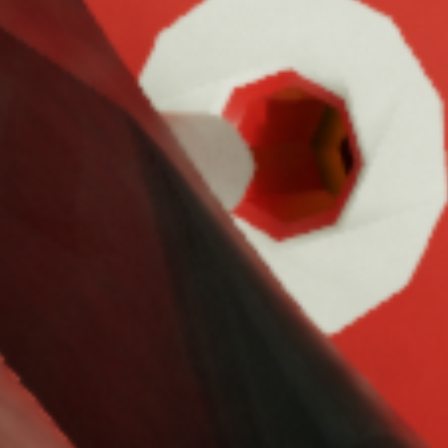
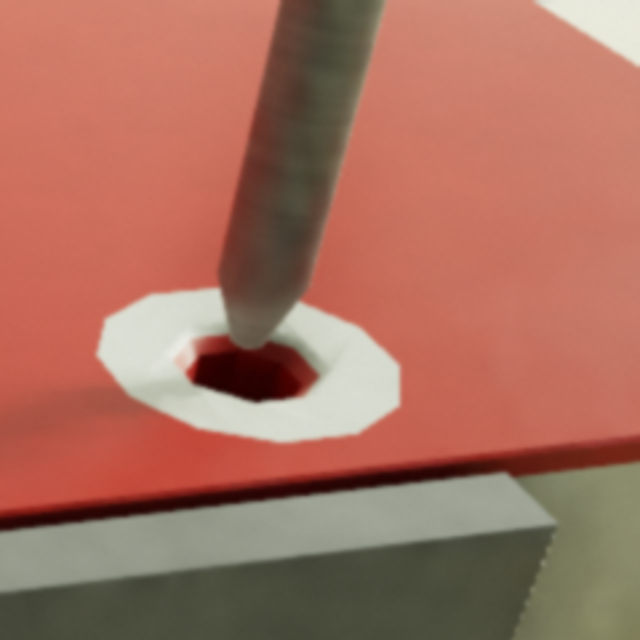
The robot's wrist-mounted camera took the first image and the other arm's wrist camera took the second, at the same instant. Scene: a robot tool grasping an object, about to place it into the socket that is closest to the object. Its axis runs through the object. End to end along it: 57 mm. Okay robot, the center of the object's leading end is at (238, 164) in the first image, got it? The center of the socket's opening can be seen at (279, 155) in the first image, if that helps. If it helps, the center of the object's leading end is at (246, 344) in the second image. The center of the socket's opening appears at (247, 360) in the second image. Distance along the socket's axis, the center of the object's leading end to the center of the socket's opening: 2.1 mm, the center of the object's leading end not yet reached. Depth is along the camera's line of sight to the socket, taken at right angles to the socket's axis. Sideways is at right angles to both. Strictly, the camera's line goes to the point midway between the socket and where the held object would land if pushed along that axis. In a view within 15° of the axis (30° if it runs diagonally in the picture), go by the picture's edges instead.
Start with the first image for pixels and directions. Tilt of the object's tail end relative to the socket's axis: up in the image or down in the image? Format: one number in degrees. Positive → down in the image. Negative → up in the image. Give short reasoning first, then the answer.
Leading end at (238, 164)
10 mm back along its center line: (160, 168)
If it were straight, that would be at (157, 171)
The difference has a component of 2.5 px up in the image
At about 18.98 px/mm, that's 2.5 / 18.98 = 0.1 mm
Its tail end leans asin(0.1 / 10) = 1° that way, so its leading end points down in the image
Final answer: -1
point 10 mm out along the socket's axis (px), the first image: (200, 161)
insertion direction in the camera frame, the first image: [0.50, 0.09, 0.86]
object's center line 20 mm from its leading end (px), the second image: (319, 54)
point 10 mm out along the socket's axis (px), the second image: (281, 227)
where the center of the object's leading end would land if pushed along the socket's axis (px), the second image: (239, 370)
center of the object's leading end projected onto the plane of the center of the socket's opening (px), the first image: (254, 163)
